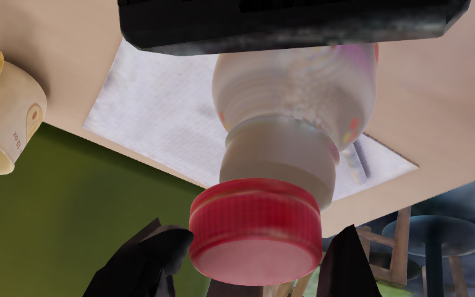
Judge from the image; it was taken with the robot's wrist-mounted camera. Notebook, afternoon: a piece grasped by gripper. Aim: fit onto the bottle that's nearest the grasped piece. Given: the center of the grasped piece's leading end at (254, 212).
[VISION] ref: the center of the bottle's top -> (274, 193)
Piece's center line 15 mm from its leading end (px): (255, 256)
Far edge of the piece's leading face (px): (250, 240)
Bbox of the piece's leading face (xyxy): [190, 176, 318, 240]
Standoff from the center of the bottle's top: 7 mm
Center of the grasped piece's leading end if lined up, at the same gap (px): (270, 213)
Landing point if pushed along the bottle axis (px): (258, 193)
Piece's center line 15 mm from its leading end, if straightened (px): (245, 256)
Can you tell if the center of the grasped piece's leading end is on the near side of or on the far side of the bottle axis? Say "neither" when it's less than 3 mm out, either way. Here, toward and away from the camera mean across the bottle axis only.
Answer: neither
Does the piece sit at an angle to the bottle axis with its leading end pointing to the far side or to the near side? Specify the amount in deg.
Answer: Far side, 4°
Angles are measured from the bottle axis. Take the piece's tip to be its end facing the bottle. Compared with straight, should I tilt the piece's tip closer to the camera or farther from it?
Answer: Closer to the camera.
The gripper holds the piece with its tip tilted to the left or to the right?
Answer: The tip is tilted to the left.
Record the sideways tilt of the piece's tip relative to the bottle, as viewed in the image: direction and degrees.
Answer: Left, 11°
